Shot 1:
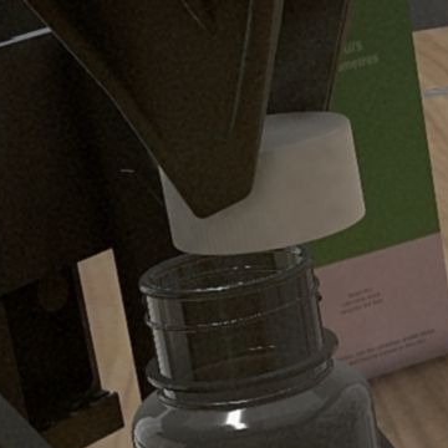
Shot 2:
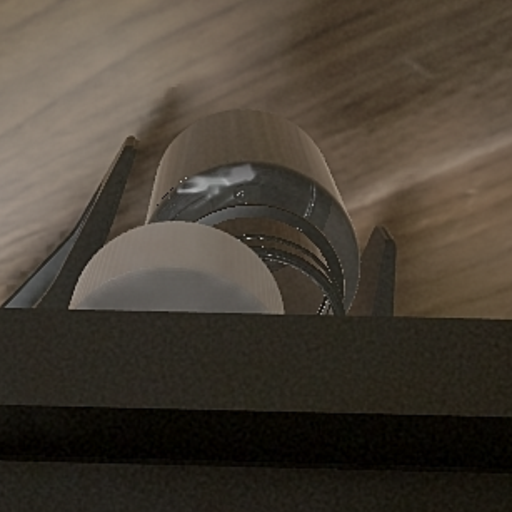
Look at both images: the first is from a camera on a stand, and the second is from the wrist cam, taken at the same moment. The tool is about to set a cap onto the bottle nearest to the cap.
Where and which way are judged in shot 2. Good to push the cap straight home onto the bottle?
No. Move the cap 0.0137 m to the right and 0.0045 m further from the camera. Then push it straight on.
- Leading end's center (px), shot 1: (269, 227)
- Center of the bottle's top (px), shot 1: (225, 264)
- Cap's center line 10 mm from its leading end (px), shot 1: (260, 176)
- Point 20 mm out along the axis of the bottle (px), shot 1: (207, 161)
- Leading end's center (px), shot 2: (176, 319)
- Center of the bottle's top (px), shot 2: (254, 334)
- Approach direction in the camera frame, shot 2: [0.07, -0.33, 0.94]
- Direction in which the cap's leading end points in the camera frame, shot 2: [0.07, -0.34, 0.94]
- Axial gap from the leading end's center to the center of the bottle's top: 0.0032 m
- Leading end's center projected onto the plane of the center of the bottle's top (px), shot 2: (177, 311)
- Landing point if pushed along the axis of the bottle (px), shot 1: (272, 243)
